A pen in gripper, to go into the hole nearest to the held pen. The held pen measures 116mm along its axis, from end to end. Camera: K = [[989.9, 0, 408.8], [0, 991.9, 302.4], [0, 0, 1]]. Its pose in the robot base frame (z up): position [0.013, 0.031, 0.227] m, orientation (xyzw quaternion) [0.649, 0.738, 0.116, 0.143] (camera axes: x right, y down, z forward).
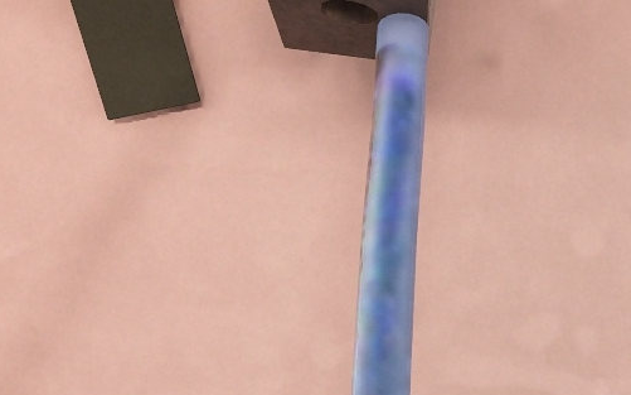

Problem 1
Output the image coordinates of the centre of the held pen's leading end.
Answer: [403, 29]
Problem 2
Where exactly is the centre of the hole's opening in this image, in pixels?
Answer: [349, 12]
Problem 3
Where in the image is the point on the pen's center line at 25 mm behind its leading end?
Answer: [394, 183]
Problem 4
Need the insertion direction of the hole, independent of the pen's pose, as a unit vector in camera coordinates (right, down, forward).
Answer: [0.13, -0.99, 0.11]
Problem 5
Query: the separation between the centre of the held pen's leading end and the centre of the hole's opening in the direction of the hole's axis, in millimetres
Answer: 1.2
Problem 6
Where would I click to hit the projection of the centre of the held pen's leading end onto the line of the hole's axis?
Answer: [347, 20]
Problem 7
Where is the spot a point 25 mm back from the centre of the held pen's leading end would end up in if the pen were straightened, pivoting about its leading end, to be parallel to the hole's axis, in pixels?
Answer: [380, 196]
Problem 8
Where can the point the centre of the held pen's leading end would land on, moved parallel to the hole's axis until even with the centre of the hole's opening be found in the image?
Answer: [404, 21]
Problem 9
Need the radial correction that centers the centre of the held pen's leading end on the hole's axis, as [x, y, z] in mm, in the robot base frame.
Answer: [-0.3, -8.1, 0.6]
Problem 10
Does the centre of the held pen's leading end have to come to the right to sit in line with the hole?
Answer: No
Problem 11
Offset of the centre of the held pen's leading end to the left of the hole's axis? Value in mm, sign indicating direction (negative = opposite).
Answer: -8.1
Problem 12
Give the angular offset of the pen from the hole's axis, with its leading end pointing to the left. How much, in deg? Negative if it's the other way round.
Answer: 3.6
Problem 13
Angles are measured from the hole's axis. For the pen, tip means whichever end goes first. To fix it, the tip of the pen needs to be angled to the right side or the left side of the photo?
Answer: It needs to be angled to the right side.
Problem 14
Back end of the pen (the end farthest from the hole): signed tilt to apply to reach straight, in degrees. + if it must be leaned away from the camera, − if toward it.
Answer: 14.3°
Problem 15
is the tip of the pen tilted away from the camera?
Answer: yes
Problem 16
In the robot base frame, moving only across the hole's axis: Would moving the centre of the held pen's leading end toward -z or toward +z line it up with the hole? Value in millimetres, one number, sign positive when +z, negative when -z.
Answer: 0.6
